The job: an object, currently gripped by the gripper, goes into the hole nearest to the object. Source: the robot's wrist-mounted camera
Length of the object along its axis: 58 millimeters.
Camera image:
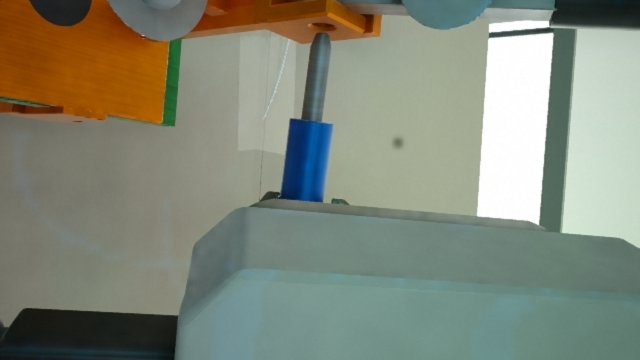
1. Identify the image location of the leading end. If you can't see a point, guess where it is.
x=322, y=33
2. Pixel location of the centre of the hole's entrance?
x=322, y=26
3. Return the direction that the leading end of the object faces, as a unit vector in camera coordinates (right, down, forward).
[0.13, -0.98, -0.12]
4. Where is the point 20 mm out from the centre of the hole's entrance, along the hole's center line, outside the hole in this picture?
x=316, y=98
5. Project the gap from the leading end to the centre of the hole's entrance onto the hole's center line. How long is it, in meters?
0.0018 m
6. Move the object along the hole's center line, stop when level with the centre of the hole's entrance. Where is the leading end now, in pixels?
x=323, y=26
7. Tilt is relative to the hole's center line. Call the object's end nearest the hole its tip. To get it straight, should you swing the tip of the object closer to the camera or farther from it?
farther
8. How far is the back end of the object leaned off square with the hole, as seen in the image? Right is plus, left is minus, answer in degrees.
-2°
